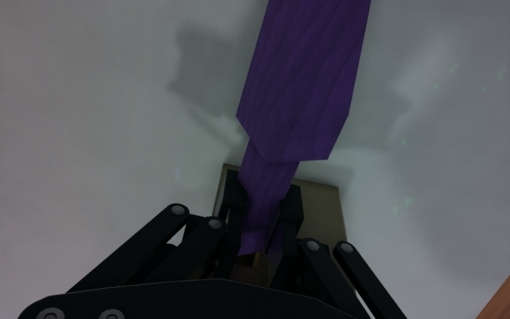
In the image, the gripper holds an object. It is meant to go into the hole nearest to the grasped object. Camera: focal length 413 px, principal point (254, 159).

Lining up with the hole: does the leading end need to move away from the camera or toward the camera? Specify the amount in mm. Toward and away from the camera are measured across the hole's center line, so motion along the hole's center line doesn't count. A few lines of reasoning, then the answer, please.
Leading end at (240, 241), hole at (239, 247)
Gap along the axis ≈ 2.7 mm
Pushed straight in, it lands at (239, 246)
Its miss has a component of 0.6 px away from the camera
Scale that way ≈ 2.13 px/mm
Offset = 0.6 / 2.13 = 0.3 mm
Answer: 0.3 mm toward

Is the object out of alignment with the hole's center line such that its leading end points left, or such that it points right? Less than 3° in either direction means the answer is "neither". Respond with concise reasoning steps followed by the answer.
Leading end at (240, 241)
50 mm back along its center line: (285, 120)
If it were straight, that would be at (274, 118)
The difference has a component of 11.3 px right
At about 3.59 px/mm, that's 11.3 / 3.59 = 3.1 mm
Its rear end leans asin(3.1 / 50) = 4° that way, so its leading end points left
Answer: left

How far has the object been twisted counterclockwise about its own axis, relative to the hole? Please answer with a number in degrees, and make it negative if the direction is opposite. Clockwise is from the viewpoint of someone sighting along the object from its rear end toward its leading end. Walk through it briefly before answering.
Across its leading end, its midline runs from (225, 243) to (255, 239)
Matched to the hole, that would run from (224, 237) to (257, 245)
So it's rolled about 28° counterclockwise
Answer: 28
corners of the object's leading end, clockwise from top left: (218, 229), (248, 225), (263, 253), (231, 258)
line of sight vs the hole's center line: 43°
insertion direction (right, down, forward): [-0.21, 0.80, 0.57]
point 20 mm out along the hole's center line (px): (250, 205)
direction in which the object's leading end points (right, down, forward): [-0.27, 0.78, 0.56]
